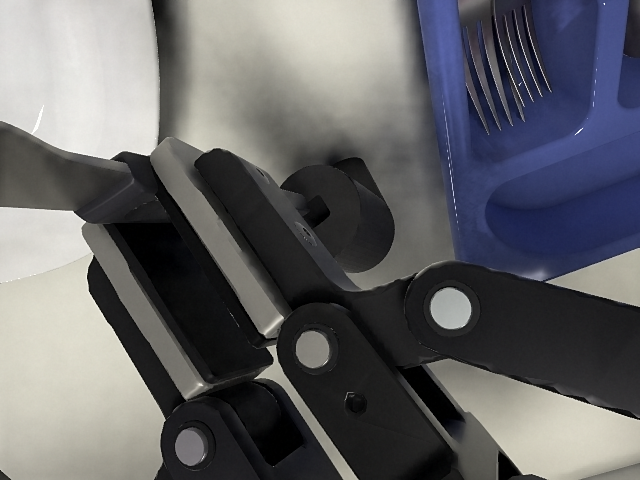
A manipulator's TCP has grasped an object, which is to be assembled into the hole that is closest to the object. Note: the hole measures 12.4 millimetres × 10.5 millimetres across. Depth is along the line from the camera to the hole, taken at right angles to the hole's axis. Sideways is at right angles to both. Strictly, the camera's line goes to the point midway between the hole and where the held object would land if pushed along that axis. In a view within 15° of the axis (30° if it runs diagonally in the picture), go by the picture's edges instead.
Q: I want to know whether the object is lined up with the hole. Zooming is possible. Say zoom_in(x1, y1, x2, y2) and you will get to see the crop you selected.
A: zoom_in(250, 150, 350, 250)
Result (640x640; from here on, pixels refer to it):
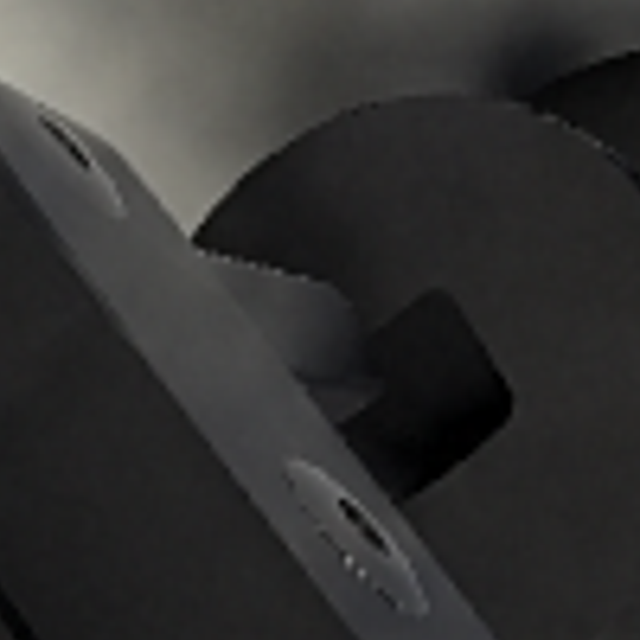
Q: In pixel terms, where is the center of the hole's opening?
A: x=405, y=406
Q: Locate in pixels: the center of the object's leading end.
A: x=304, y=371
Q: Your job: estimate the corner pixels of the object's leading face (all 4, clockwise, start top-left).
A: x=211, y=351, x=336, y=278, x=397, y=391, x=272, y=464
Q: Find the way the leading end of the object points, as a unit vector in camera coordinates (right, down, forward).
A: [0.22, -0.03, 0.98]
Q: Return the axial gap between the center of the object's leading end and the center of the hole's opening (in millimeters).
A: 10.4
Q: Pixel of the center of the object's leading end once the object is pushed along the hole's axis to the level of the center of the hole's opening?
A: x=380, y=404
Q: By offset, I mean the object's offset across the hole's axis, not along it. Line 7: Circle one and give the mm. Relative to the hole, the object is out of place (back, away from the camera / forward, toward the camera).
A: Back, away from the camera, 1.6 mm
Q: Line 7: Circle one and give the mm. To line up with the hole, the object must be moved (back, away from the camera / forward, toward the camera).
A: Forward, toward the camera, 1.6 mm
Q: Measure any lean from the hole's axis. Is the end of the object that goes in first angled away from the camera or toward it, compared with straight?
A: away
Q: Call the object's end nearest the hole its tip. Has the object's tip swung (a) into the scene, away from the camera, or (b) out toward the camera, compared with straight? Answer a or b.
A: a
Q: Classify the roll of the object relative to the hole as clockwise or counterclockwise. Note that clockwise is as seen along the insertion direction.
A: clockwise
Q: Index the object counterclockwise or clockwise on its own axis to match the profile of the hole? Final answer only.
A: counterclockwise
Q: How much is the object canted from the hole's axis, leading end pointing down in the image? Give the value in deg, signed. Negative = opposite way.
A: -4
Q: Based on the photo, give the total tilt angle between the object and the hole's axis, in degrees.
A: 15
